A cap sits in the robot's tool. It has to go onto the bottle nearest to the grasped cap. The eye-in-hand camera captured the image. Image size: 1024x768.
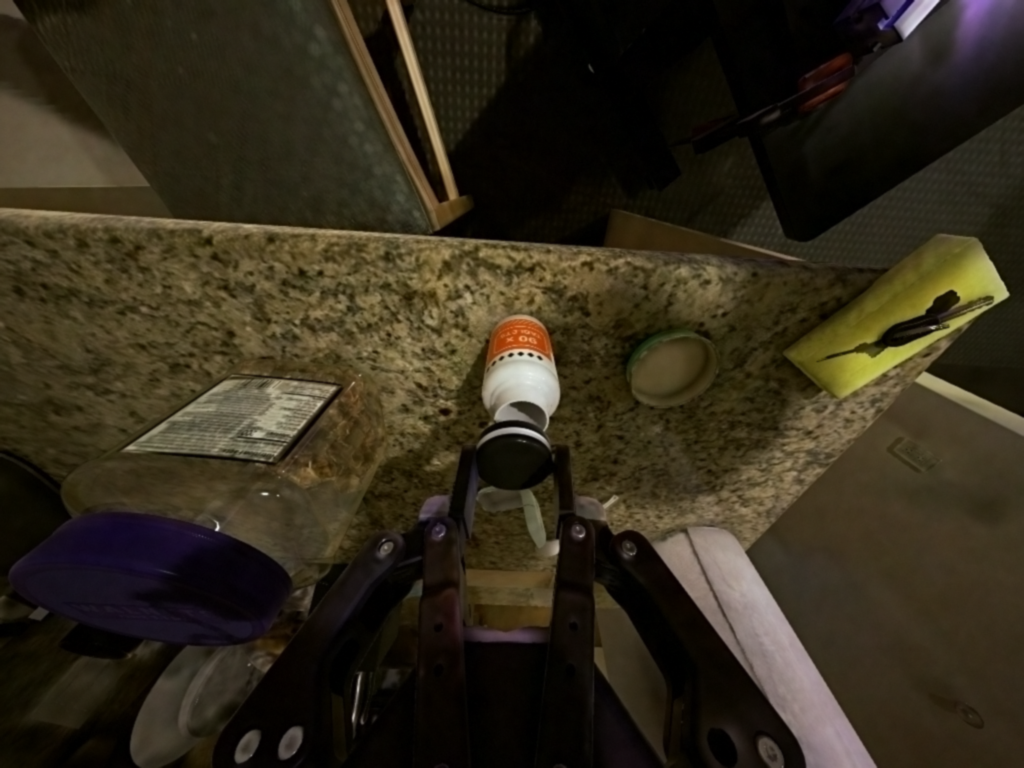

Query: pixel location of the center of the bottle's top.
(521, 421)
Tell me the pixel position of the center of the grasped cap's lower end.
(513, 447)
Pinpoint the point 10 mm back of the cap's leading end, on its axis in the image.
(513, 461)
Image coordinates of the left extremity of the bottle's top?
(493, 421)
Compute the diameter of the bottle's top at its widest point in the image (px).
55 px
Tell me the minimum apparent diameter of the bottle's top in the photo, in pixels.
41 px
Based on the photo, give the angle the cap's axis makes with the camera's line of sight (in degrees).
47°
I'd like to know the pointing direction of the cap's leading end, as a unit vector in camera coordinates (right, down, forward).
[0.00, -0.58, 0.82]
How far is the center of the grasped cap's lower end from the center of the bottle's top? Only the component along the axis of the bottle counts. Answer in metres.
0.015 m
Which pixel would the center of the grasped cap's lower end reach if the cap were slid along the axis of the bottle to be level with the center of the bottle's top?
(513, 427)
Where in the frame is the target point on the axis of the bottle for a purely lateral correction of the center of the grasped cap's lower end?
(522, 440)
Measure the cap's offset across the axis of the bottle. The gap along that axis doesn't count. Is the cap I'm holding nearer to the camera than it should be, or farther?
It's farther than it should be.
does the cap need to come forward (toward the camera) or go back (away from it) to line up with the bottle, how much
forward, 5 mm
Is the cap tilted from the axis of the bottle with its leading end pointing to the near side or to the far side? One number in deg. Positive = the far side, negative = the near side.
-1
